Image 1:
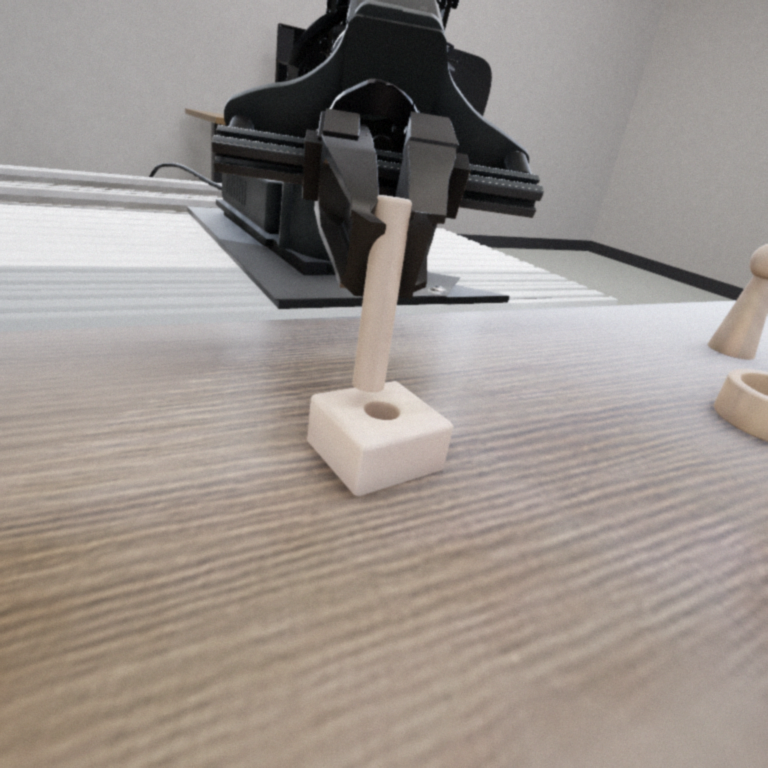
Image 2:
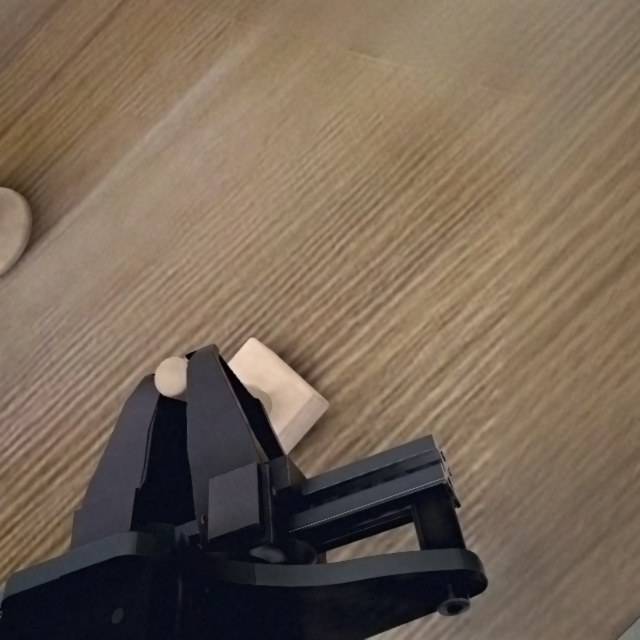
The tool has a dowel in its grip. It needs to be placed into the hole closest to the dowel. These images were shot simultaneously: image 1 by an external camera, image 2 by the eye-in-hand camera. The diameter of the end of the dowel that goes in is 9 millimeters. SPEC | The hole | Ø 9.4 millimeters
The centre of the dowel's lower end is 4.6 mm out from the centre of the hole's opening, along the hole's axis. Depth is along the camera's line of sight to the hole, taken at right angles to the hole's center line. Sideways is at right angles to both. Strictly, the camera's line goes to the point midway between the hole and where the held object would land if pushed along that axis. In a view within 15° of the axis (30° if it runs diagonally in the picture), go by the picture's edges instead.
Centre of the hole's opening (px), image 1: [382, 409]
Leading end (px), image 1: [368, 385]
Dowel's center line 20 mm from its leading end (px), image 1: [378, 316]
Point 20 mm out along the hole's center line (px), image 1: [393, 342]
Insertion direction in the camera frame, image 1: [-0.14, 0.89, 0.44]
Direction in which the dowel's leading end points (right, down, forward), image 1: [-0.15, 0.92, 0.36]
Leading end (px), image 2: [257, 405]
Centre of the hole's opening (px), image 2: [248, 400]
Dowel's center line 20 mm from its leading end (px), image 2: [227, 395]
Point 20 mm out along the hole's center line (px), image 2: [217, 384]
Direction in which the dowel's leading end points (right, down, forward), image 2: [0.31, 0.25, 0.92]
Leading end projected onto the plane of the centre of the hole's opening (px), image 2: [264, 409]
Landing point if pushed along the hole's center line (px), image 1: [366, 400]
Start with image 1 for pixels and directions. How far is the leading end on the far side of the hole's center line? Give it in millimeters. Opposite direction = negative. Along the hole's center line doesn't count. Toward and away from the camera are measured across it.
+3.7
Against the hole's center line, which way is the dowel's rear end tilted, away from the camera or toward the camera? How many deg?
5 degrees away
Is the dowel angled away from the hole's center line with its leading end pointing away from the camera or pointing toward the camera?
Toward
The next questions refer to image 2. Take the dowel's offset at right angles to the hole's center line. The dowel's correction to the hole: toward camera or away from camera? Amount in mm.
Away from camera, 6.1 mm.
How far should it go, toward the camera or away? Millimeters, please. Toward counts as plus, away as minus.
-6.1 mm
